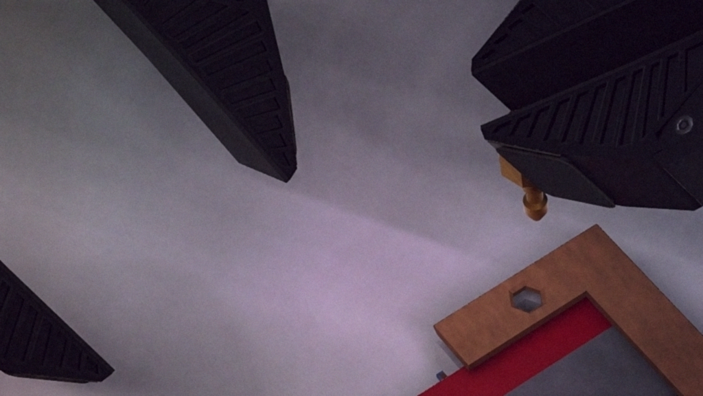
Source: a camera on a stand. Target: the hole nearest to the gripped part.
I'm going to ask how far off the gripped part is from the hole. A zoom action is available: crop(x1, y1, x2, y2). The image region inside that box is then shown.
crop(450, 130, 640, 320)
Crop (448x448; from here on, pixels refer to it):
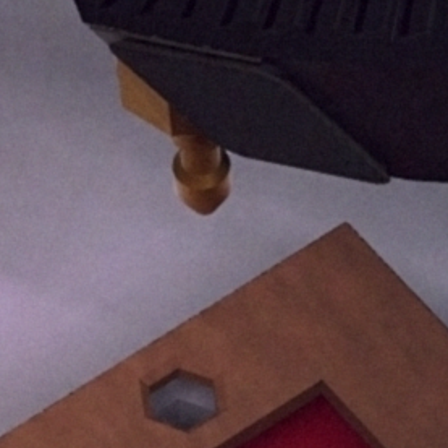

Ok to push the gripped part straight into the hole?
Not yet. Swing the gripped part's upper end 3° right and 2° farther from the camera, pivoting on its leading end. Shift the gripped part 2.4 mm left and 3.3 mm closer to the camera. Then slide it straight in.
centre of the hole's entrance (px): (183, 393)
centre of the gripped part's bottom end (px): (205, 206)
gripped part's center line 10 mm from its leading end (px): (200, 152)
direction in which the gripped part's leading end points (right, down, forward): [0.11, 0.55, 0.83]
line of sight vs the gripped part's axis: 33°
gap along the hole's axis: 30.0 mm
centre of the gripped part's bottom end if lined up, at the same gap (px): (182, 232)
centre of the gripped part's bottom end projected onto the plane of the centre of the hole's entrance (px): (205, 368)
